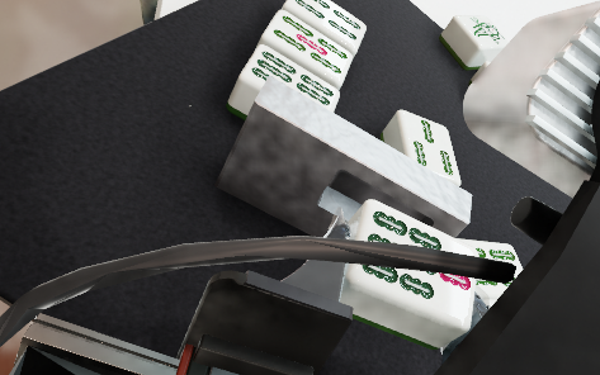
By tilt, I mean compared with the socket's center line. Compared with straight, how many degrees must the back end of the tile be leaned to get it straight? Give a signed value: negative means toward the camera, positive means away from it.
-10.6°
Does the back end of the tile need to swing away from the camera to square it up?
No
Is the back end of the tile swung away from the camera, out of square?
Yes
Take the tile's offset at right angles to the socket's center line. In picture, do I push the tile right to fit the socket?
No
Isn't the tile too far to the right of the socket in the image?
Yes
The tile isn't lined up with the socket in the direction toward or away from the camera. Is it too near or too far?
Too near
